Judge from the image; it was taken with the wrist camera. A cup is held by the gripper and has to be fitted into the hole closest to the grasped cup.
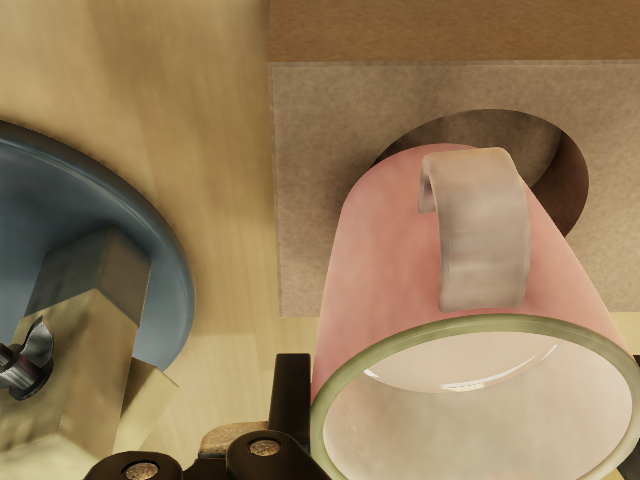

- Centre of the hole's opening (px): (470, 206)
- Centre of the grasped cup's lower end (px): (433, 219)
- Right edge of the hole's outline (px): (588, 178)
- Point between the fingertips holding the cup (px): (451, 381)
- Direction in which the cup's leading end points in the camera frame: [-0.01, -0.66, 0.75]
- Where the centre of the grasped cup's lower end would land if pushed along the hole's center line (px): (432, 214)
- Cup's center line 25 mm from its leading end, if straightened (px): (448, 290)
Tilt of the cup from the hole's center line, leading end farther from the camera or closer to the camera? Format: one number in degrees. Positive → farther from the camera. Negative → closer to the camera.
3
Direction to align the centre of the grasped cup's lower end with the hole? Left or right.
Right
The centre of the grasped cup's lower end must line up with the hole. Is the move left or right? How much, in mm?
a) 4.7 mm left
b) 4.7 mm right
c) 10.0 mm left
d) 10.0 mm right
d
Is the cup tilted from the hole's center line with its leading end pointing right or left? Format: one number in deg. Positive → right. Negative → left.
0
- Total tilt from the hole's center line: 3 deg
